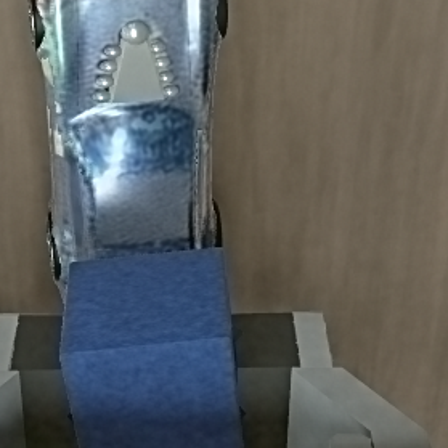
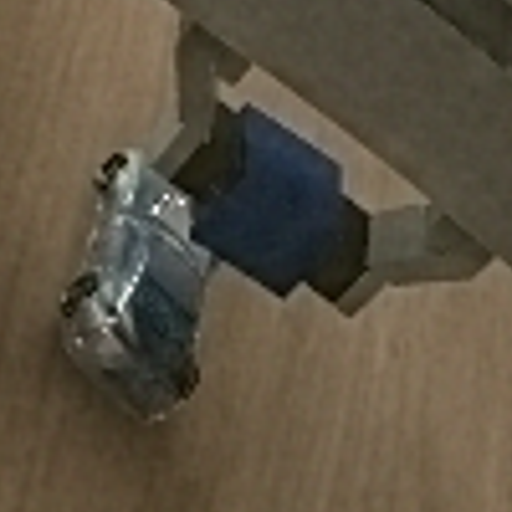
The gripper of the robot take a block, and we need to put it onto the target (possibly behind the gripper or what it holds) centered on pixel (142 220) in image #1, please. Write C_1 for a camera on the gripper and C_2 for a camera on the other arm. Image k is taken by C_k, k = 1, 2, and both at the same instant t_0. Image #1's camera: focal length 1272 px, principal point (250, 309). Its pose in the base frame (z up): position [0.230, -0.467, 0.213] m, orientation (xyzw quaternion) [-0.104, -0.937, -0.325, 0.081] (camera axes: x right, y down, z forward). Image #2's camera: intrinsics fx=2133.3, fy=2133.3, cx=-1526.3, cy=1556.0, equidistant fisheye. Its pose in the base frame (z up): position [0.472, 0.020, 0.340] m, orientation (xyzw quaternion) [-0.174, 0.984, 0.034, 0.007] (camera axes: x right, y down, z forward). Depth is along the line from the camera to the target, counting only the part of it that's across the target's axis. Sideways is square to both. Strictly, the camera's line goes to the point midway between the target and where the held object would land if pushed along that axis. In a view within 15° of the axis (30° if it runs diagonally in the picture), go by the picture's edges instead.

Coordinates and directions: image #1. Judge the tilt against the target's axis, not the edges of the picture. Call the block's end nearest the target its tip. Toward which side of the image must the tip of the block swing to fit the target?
Left
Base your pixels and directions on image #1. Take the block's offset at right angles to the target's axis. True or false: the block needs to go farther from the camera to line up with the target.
False
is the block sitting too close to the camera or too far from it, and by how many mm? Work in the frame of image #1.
too far from the camera, 2 mm
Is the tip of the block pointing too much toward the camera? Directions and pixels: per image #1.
No
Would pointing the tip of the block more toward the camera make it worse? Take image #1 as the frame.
No
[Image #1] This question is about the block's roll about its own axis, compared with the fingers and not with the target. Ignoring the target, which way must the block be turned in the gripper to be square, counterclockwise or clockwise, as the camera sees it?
It must be turned clockwise in the gripper.
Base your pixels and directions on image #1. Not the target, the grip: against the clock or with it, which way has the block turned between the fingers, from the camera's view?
against
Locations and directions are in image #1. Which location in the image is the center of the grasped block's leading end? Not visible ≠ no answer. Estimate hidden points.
(155, 315)
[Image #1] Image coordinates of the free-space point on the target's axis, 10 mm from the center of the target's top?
(151, 250)
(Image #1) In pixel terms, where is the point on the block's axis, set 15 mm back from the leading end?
(155, 371)
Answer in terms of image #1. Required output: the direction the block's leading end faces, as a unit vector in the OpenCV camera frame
[-0.06, -0.58, 0.81]
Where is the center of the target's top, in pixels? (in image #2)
(174, 279)
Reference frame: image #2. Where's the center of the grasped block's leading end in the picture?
(238, 232)
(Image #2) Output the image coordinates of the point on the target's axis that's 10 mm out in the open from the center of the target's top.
(201, 261)
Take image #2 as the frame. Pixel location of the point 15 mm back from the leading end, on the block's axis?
(272, 194)
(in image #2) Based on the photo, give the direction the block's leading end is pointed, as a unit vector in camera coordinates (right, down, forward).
[0.15, 0.04, 0.99]
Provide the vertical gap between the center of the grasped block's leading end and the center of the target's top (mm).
26 mm
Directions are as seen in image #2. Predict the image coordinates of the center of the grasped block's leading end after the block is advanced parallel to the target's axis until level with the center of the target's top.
(167, 279)
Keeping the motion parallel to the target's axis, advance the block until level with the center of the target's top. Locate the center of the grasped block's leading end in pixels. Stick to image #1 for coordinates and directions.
(132, 230)
